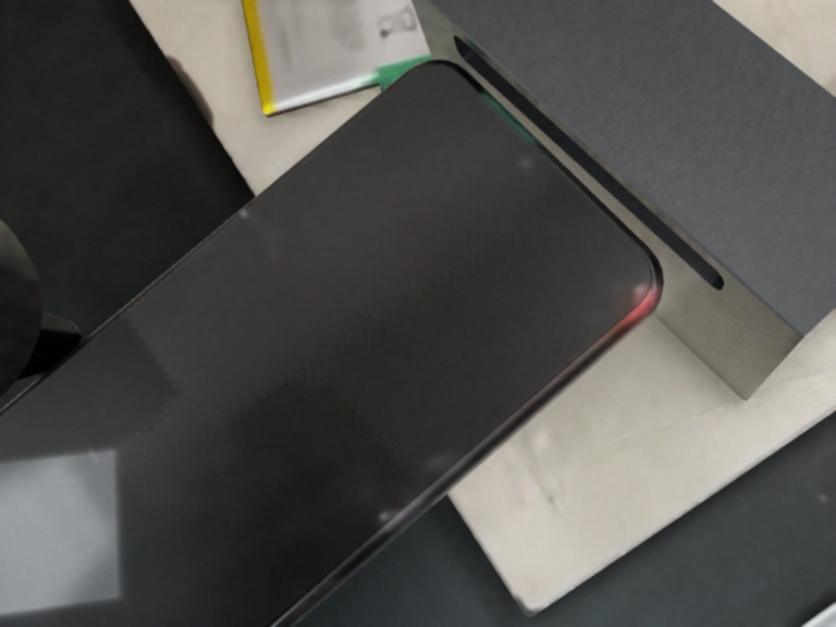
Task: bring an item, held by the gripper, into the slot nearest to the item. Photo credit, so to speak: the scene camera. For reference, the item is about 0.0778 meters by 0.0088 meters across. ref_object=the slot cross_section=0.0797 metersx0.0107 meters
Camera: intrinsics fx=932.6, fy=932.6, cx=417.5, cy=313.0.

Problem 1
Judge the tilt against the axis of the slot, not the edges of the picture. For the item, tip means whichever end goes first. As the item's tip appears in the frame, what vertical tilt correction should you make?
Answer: Tip tilted up

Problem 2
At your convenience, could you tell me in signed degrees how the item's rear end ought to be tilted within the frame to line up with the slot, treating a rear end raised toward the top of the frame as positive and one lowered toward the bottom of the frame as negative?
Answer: -2°

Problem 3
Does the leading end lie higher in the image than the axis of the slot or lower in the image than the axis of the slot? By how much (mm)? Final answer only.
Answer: higher, 3.3 mm

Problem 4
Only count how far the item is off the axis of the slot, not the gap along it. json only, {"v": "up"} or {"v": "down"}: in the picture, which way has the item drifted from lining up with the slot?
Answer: {"v": "up"}

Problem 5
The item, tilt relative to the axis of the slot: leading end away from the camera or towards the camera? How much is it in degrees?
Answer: away, 1°

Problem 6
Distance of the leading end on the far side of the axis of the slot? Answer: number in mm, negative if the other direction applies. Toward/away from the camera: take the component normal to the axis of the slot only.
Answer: 5.4
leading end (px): (555, 159)
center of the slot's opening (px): (580, 157)
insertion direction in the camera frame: [0.73, -0.68, 0.02]
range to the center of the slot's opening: 20.2 cm
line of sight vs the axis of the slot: 75°
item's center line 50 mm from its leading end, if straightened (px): (385, 317)
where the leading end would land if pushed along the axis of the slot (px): (565, 150)
